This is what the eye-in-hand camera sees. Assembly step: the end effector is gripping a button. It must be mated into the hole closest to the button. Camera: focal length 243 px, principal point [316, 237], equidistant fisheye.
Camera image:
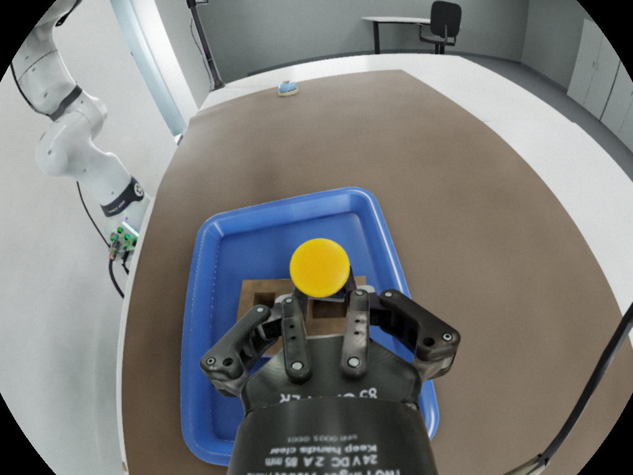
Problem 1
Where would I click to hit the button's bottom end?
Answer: [328, 285]
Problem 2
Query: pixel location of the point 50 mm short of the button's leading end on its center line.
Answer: [323, 275]
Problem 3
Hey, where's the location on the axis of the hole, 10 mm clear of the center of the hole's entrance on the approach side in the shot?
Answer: [326, 298]
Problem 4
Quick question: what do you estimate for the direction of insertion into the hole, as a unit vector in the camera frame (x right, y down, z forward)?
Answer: [0.15, 0.57, 0.81]
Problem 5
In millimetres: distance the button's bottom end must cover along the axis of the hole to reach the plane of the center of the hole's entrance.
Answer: Unclear from this far: probably 11 to 37 mm. A closer look would settle it.
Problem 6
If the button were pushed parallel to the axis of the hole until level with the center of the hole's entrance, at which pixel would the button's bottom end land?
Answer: [330, 296]
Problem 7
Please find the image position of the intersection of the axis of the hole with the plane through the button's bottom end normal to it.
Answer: [324, 291]
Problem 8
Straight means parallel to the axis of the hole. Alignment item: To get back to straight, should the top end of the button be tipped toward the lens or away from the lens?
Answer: The top end should be tipped 15° away from the lens.
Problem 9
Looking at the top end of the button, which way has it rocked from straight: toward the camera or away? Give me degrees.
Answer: Toward the camera, 15°
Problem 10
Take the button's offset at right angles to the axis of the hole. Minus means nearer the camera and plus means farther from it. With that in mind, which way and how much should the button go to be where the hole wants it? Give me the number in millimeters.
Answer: -4.9 mm
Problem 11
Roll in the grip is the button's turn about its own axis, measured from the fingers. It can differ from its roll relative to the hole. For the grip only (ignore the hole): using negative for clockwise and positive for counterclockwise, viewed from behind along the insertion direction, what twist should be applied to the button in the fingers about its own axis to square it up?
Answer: 13°
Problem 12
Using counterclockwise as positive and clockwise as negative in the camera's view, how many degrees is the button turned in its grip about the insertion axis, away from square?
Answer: -13°
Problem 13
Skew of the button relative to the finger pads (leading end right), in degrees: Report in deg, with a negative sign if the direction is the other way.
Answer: +1
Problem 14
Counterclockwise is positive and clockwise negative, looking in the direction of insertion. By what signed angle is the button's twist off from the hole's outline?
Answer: -7°
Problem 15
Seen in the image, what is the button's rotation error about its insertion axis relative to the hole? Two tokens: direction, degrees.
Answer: clockwise 7
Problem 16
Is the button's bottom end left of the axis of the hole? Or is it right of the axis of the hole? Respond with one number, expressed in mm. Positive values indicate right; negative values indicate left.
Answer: +4.5
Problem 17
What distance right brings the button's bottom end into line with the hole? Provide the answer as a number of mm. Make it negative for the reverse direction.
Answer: -4.5
